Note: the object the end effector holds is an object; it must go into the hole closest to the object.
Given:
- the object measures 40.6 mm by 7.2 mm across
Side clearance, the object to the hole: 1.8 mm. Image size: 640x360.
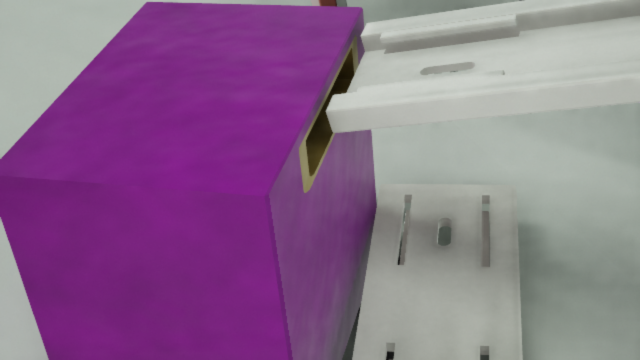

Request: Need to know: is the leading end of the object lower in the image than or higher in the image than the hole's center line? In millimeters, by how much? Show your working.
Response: Leading end at (350, 75), hole at (332, 110)
Gap along the axis ≈ 3.1 mm
Pushed straight in, it lands at (337, 74)
Its miss has a component of 35.9 px toward the top of the picture
Scale that way ≈ 4.25 px/mm
Offset = 35.9 / 4.25 = 8.4 mm
Answer: Higher, 8.4 mm
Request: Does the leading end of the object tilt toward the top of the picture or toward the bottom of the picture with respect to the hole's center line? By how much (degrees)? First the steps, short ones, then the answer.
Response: Leading end at (350, 75)
50 mm back along its center line: (565, 48)
If it were straight, that would be at (567, 85)
The difference has a component of 35.0 px toward the top of the picture
At about 4.56 px/mm, that's 35.0 / 4.56 = 7.7 mm
Its rear end leans asin(7.7 / 50) = 9° that way, so its leading end points toward the bottom of the picture
Answer: Down, 9 deg
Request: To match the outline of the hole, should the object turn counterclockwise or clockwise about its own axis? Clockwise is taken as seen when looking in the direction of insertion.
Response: Clockwise
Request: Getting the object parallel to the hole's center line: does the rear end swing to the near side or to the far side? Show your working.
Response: If it were straight, the object would be seen about 77° from end-on
It's seen about 70° from end-on
Its rear end leans 77 - 70 = 7° to the near side, so its leading end points to the far side
Answer: Far side
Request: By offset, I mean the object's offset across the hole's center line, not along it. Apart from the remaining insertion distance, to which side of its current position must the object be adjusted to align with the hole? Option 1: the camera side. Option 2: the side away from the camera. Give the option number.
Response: 1
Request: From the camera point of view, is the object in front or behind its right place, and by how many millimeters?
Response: Behind, 3.5 mm
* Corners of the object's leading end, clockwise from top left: (366, 22), (372, 45), (332, 135), (324, 110)
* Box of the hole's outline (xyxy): [306, 51, 354, 174]
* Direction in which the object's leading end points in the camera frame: [-0.92, 0.08, 0.38]
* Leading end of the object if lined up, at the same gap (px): (345, 111)
